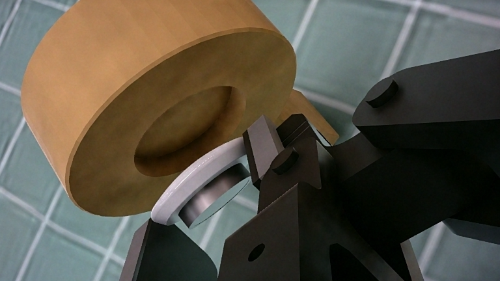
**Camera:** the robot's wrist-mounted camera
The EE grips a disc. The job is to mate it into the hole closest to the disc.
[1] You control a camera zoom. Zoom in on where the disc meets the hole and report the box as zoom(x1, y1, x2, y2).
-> zoom(0, 0, 280, 280)
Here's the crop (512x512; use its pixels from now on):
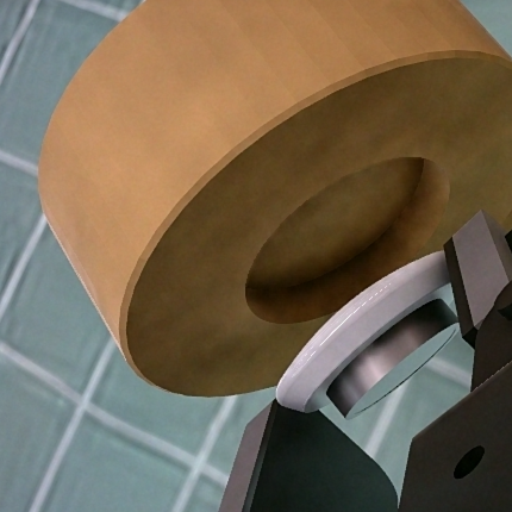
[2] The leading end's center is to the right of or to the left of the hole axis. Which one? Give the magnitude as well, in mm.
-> left, 4.8 mm
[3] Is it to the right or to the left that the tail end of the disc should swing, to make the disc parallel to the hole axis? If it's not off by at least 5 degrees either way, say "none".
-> none
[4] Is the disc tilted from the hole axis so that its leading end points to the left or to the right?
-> left
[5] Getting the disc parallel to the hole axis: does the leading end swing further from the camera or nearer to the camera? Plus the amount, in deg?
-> further, 14 degrees
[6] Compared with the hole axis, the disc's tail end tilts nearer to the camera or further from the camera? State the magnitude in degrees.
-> further, 14 degrees
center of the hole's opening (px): (351, 244)
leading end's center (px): (352, 307)
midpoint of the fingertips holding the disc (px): (420, 384)
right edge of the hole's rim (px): (447, 176)
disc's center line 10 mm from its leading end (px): (401, 366)
